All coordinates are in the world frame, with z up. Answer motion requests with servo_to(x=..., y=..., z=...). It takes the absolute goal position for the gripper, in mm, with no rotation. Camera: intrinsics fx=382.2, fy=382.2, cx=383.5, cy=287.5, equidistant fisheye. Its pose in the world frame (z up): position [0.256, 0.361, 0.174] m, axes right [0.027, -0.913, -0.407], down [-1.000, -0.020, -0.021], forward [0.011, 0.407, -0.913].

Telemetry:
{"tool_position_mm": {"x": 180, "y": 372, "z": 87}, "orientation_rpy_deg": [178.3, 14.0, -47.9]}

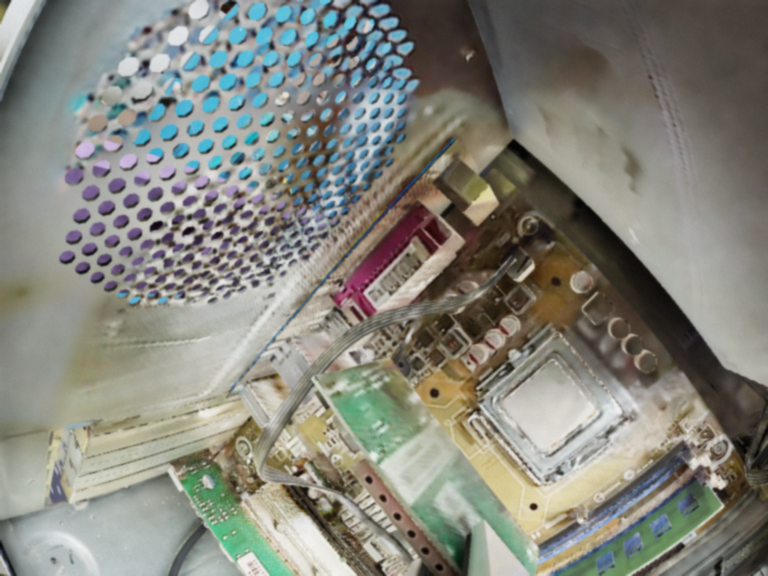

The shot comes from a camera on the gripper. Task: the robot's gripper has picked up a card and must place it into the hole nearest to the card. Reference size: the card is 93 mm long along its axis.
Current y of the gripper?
372 mm
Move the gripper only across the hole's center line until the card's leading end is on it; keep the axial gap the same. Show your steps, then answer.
Now at {"x": 180, "y": 372, "z": 87}
Move by {"x": -3, "y": 3, "z": 22}
x: 180 - 3 = 177
y: 372 + 3 = 375
z: 87 + 22 = 109
Answer: servo_to(x=177, y=375, z=109)
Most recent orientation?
[178.3, 14.0, -47.9]
